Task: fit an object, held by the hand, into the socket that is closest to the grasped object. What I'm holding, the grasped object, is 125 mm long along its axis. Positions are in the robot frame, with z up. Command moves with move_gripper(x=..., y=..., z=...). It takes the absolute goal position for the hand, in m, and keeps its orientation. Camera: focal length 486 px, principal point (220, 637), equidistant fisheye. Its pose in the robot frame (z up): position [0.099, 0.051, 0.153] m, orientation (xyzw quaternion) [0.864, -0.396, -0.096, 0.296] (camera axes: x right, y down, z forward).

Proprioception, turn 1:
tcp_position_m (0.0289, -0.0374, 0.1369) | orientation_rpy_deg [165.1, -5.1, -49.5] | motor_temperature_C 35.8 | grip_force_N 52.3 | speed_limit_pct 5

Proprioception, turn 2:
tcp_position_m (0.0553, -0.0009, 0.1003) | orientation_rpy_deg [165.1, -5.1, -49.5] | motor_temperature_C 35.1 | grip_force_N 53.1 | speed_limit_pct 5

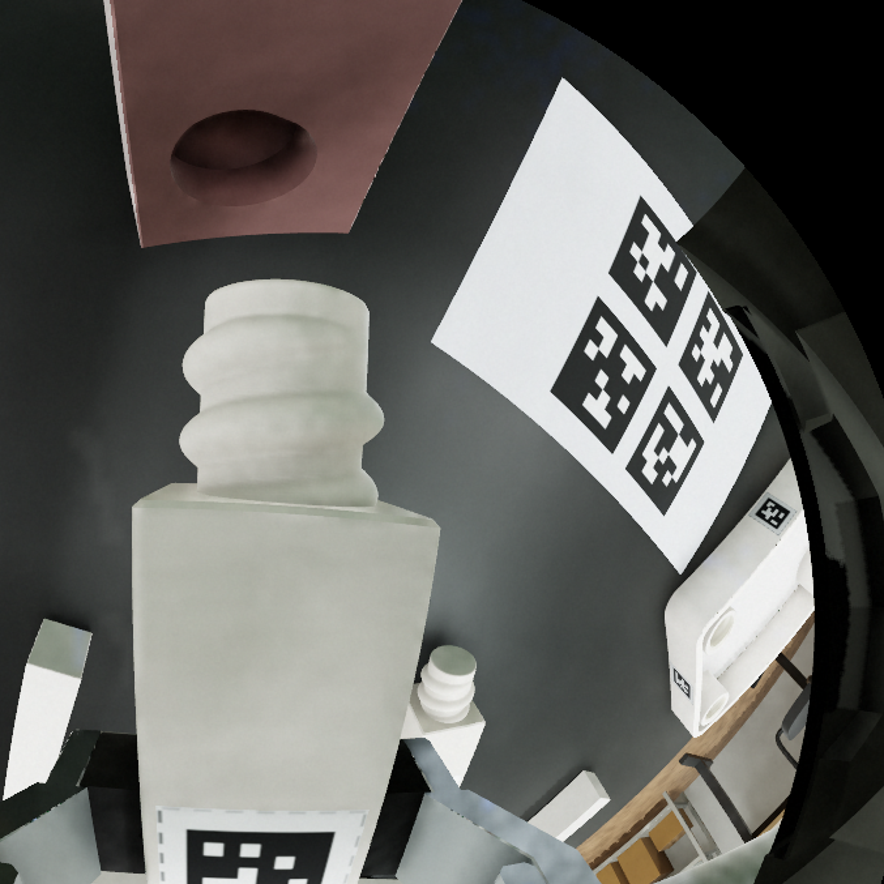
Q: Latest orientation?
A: [165.1, -5.1, -49.5]
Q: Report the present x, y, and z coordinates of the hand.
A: (0.0553, -0.0009, 0.1003)
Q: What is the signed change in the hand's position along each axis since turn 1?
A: (0.0264, 0.0365, -0.0366)
